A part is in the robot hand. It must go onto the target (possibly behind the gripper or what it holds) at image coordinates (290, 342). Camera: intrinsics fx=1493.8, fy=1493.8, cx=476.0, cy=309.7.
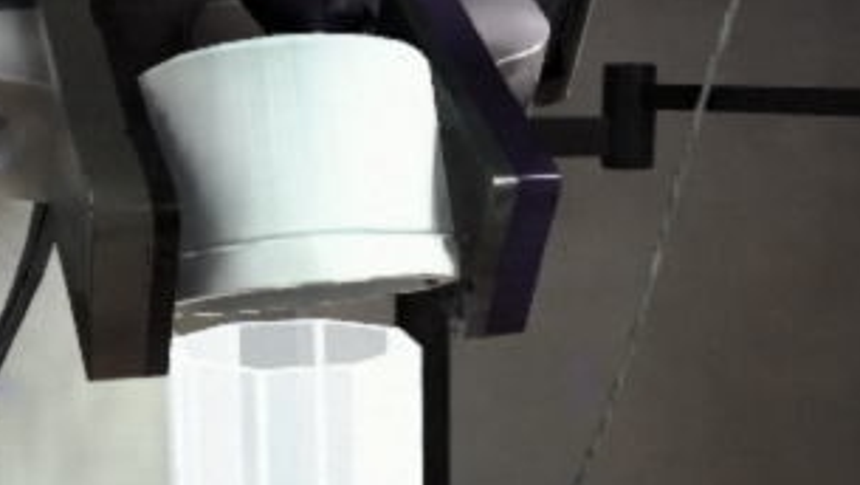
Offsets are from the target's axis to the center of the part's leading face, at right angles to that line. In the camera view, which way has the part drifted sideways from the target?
To the right
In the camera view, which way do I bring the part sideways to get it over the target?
To the left
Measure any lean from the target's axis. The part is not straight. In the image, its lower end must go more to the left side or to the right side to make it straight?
left
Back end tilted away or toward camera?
away
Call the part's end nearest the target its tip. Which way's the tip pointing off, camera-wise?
Toward the camera.
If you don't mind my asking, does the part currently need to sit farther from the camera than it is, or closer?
farther
